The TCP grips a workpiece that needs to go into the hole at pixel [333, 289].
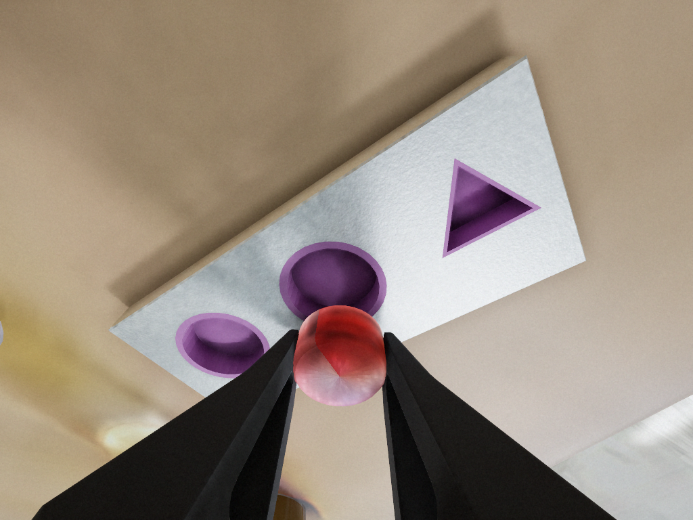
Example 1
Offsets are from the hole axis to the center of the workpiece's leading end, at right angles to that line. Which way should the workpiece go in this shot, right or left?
It should go left.

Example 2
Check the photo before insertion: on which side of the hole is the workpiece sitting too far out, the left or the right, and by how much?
The right, 3.5 mm

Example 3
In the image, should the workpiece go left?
Yes

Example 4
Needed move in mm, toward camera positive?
20.5 mm

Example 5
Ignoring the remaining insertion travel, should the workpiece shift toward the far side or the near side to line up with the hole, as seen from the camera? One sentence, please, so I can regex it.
It should shift toward the near side.

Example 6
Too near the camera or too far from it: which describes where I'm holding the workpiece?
Too far from it.

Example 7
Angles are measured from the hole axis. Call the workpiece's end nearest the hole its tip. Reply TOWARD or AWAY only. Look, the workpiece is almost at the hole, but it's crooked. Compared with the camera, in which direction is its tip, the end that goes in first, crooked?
AWAY

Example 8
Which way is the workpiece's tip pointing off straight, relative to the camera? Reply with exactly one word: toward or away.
away
